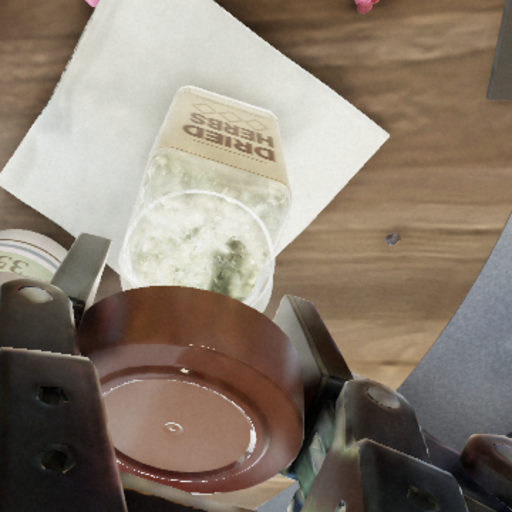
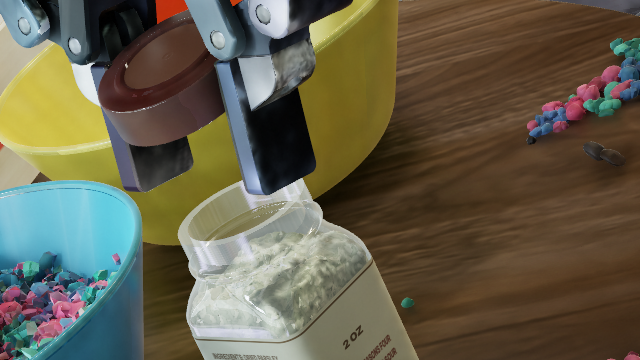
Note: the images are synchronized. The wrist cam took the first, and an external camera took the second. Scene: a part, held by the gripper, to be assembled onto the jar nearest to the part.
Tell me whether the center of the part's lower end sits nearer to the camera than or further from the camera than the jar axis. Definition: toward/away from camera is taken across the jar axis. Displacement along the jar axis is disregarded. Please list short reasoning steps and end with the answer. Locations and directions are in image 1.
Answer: Image 1: leading end at [182, 371], jar at [195, 281]
Image 2: leading end at [190, 91], jar at [240, 208]
Let g be the gap along the axis, d the offset away from image 1's camera, and s the offset to the right in image 1
s ≈ -0.2 mm
In image 1 it looks 17.3 mm out along the axis: 0.54 g + 0.84 d = 17.3
In image 2 it looks 34.2 mm out along the axis: 0.93 g - 0.29 d - 0.24 s = 34.2
Solving: g = 35.9 mm, d = -2.5 mm
Answer: nearer
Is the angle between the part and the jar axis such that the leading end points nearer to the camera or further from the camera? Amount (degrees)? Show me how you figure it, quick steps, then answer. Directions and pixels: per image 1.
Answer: If it were straight, the part would be seen about 42° from end-on
It's seen about 52° from end-on
Its back end leans 52 - 42 = 10° further from the camera, so its leading end points nearer to the camera
Answer: 10° nearer
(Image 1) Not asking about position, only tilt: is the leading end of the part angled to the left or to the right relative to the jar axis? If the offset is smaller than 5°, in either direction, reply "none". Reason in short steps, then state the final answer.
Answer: Leading end at [182, 371]
10 mm back along its center line: [174, 416]
If it were straight, that would be at [176, 410]
The difference has a component of 0.9 px to the left
At about 5.72 px/mm, that's 0.9 / 5.72 = 0.2 mm
Its back end leans asin(0.2 / 10) = 1° that way, so its leading end points to the right
Answer: none
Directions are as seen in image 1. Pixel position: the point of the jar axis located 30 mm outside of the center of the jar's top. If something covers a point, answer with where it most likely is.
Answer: [184, 361]
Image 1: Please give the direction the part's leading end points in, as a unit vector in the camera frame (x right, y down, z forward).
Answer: [0.14, -0.60, 0.79]
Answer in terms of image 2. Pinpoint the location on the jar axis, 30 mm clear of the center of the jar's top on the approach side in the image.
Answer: [195, 115]
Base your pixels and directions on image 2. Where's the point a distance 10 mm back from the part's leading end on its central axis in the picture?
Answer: [172, 63]
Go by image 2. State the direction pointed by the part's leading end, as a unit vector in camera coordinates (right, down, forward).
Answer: [0.47, 0.73, 0.49]
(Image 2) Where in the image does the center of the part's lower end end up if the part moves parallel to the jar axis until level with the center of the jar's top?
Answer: [244, 203]
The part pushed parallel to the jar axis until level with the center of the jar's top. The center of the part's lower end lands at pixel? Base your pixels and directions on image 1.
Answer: [196, 271]
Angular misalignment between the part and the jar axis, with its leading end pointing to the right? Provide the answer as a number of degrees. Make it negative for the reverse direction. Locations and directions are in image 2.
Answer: 7
